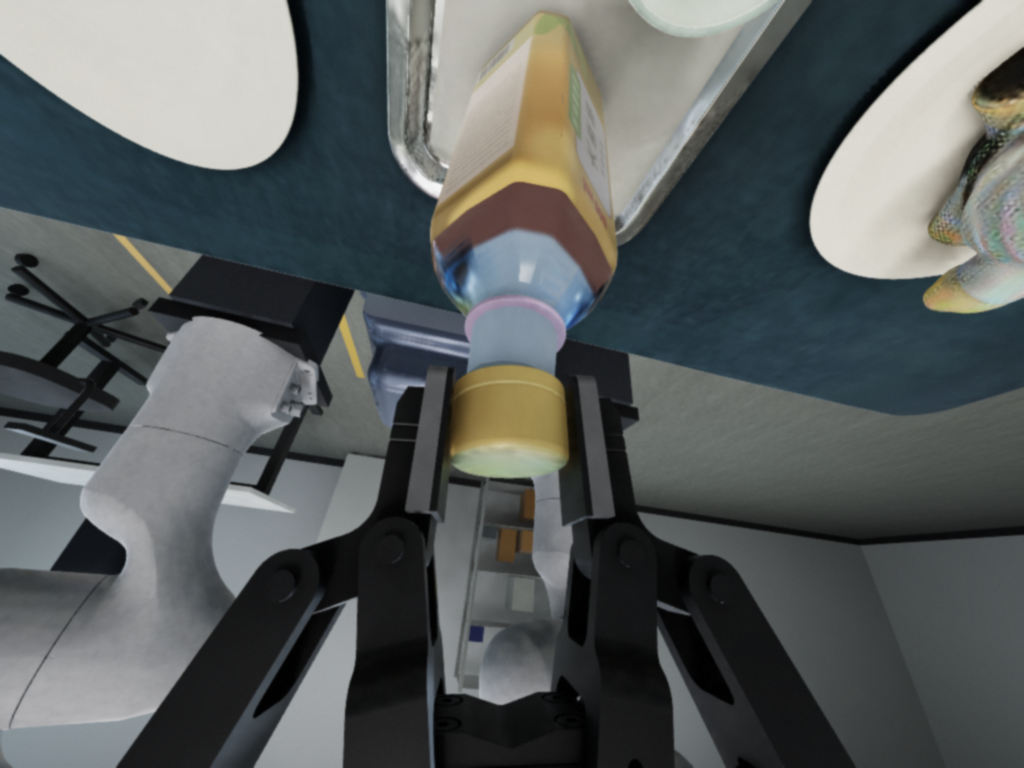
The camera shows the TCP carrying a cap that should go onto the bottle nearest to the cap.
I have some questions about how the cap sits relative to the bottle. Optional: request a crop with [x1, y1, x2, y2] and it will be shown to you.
[350, 290, 560, 500]
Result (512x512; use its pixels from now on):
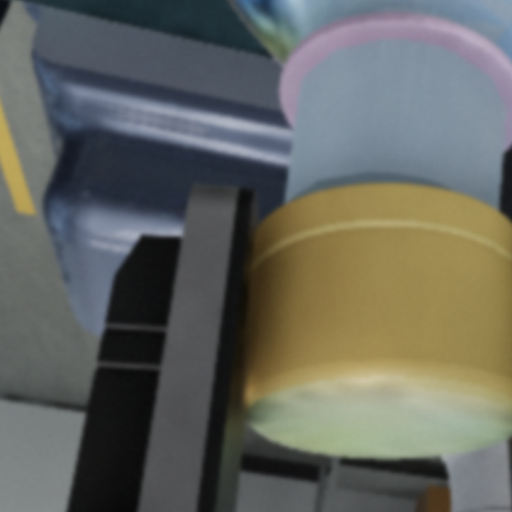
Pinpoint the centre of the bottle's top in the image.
[389, 233]
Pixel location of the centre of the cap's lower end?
[387, 252]
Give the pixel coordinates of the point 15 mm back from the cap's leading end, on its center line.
[386, 372]
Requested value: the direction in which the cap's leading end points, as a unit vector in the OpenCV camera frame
[0.00, -0.87, 0.48]
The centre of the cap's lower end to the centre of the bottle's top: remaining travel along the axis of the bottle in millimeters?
4.6 mm
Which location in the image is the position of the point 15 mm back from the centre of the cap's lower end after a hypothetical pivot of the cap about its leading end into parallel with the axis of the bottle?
[373, 370]
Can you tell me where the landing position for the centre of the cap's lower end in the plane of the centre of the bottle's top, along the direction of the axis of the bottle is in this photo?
[391, 219]
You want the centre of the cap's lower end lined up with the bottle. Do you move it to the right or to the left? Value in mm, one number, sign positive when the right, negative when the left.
0.0
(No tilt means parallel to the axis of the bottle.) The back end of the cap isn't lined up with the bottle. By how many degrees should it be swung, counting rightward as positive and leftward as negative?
-6°
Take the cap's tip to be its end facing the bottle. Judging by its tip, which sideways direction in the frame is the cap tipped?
Left
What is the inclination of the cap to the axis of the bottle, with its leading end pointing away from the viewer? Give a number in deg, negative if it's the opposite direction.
-1
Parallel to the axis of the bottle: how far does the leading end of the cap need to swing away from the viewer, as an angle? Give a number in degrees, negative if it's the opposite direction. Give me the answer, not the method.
1
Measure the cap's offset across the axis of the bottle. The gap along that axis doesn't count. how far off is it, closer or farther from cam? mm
closer, 3.4 mm
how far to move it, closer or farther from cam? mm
farther, 3.4 mm
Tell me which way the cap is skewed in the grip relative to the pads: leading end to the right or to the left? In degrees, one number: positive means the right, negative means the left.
-1
